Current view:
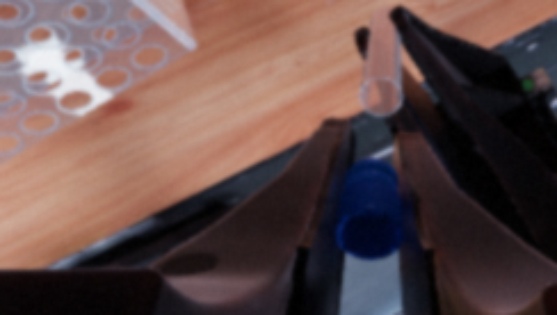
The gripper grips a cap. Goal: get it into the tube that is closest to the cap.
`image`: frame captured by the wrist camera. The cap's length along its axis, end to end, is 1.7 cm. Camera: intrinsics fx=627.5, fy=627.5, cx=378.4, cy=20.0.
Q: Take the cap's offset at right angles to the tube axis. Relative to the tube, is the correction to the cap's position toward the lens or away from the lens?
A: Away from the lens

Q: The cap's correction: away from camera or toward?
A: Away from the camera.

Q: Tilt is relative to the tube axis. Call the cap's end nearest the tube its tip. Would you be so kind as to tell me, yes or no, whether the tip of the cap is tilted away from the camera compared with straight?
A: No

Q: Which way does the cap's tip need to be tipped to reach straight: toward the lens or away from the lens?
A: Away from the lens, by 10°.

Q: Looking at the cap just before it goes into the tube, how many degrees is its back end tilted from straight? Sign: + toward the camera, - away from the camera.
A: -10°
